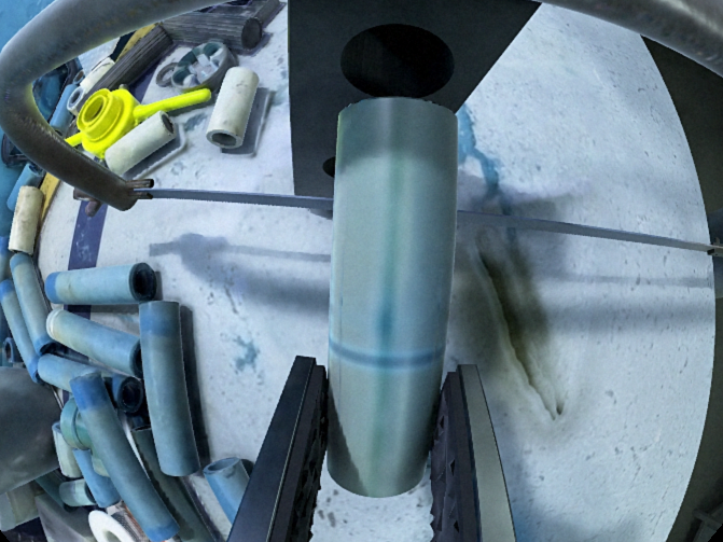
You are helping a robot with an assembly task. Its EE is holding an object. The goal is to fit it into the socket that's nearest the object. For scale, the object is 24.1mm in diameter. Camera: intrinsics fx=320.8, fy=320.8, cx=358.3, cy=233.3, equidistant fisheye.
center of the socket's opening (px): [397, 66]
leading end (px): [398, 118]
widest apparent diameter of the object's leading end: 119 px
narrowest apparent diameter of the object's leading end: 40 px
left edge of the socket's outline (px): [340, 66]
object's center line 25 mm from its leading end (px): [393, 241]
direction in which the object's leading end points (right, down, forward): [0.05, -1.00, -0.03]
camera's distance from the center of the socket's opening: 7.6 cm
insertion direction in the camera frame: [0.08, -0.97, 0.23]
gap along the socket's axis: 14.6 mm
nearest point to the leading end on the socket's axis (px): [396, 118]
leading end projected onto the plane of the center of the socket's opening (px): [399, 67]
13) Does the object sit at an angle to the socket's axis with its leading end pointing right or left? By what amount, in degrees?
0°
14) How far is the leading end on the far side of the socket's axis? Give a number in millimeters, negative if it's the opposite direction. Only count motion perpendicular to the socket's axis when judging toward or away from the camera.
0.2
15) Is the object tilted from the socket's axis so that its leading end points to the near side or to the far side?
near side
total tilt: 15°
